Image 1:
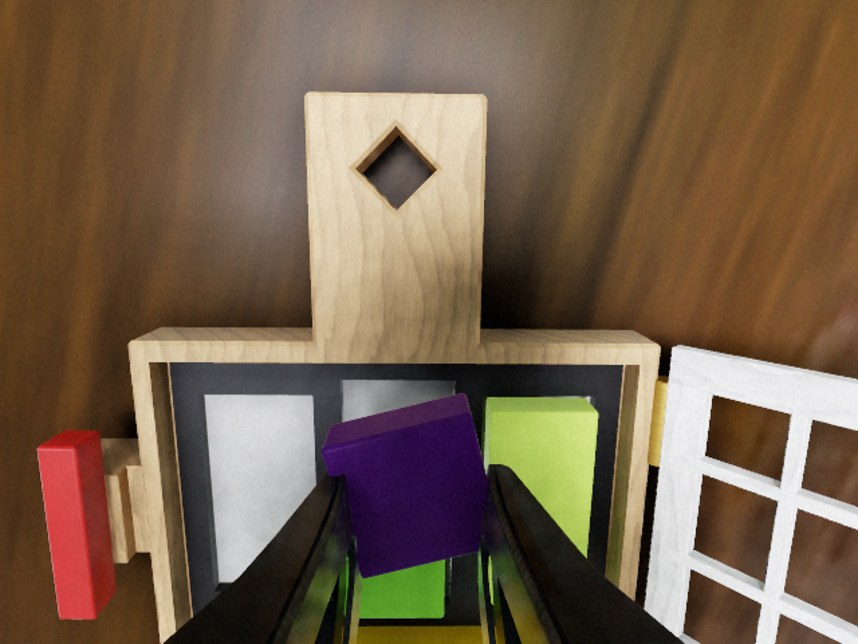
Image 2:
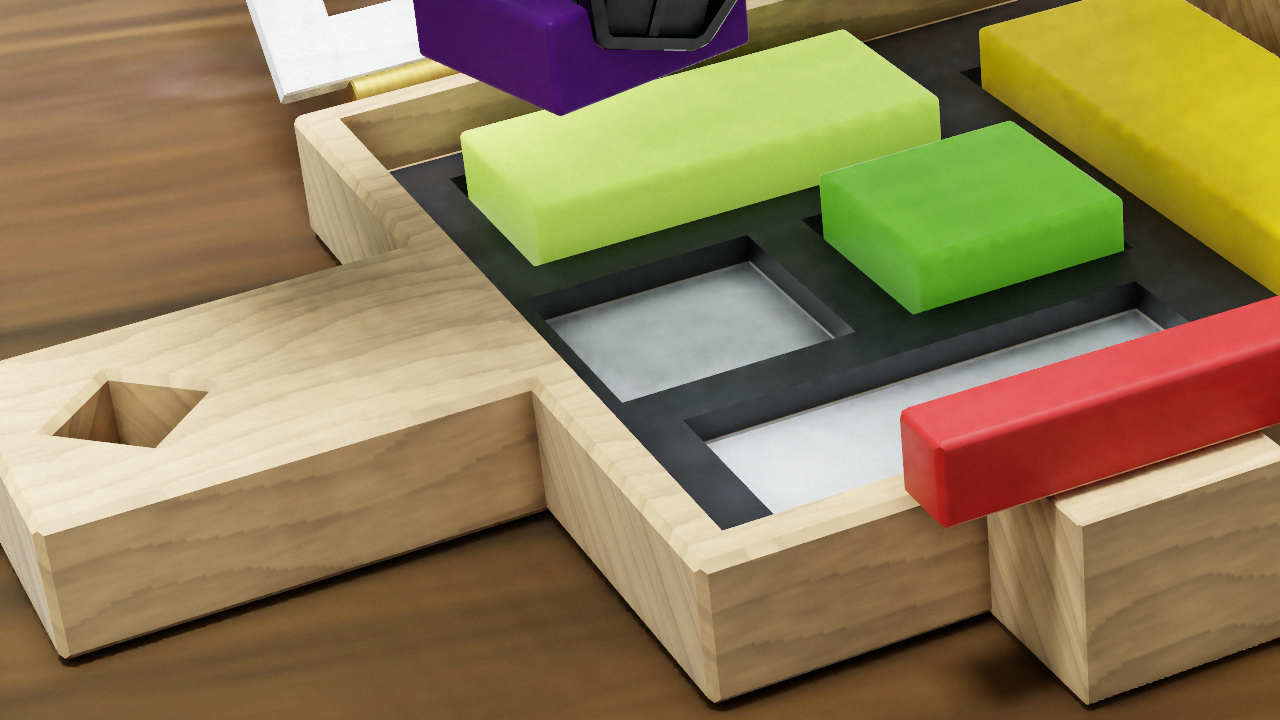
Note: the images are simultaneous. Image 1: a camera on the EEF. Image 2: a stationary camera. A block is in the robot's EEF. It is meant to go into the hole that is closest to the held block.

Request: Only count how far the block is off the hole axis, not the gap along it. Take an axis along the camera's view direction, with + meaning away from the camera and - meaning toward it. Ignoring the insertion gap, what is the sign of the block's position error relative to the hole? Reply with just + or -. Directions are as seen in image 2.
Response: +
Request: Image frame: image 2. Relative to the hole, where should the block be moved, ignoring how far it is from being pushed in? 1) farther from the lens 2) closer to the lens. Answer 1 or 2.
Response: 2
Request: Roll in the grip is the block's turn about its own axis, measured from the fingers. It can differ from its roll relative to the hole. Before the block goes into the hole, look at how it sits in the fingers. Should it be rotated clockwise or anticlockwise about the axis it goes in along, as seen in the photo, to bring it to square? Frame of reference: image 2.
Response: It should be rotated clockwise.
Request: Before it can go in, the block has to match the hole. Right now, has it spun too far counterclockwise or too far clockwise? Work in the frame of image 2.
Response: counterclockwise
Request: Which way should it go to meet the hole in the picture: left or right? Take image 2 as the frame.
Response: Right
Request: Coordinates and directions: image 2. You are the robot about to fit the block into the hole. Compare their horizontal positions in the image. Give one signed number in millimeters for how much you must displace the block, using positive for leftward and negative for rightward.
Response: -8.6 mm
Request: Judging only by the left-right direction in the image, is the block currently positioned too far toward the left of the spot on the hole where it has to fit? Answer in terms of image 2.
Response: Yes
